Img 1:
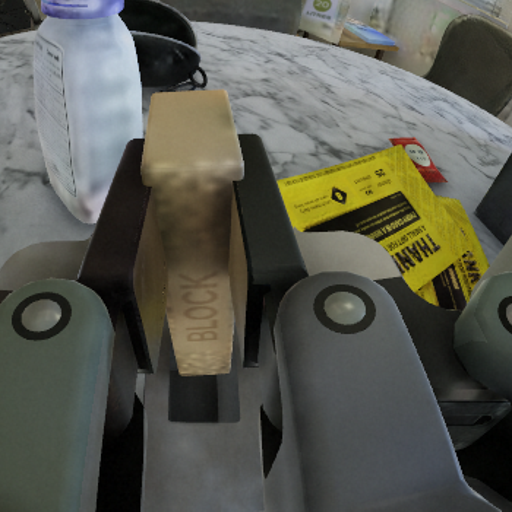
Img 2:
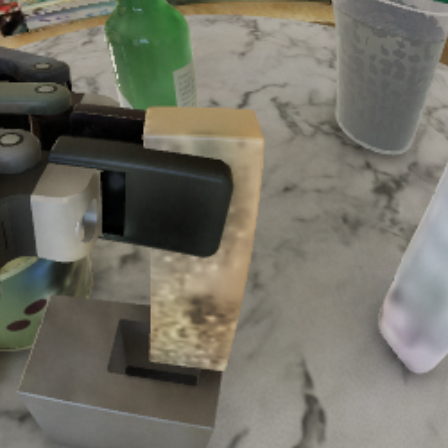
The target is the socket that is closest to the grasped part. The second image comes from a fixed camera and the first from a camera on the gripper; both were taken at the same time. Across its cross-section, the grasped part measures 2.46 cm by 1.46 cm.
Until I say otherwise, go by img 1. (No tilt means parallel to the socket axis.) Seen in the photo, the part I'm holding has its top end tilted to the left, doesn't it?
Yes
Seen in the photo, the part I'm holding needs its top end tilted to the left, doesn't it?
No
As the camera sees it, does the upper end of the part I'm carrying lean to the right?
No
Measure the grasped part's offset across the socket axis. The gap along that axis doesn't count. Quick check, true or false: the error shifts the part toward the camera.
False
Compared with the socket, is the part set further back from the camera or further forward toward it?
Further back
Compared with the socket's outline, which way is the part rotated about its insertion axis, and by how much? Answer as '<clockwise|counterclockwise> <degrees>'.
counterclockwise 2
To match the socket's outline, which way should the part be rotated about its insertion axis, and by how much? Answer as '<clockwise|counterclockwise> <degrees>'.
clockwise 2
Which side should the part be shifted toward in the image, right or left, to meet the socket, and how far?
Right, 3.8 mm
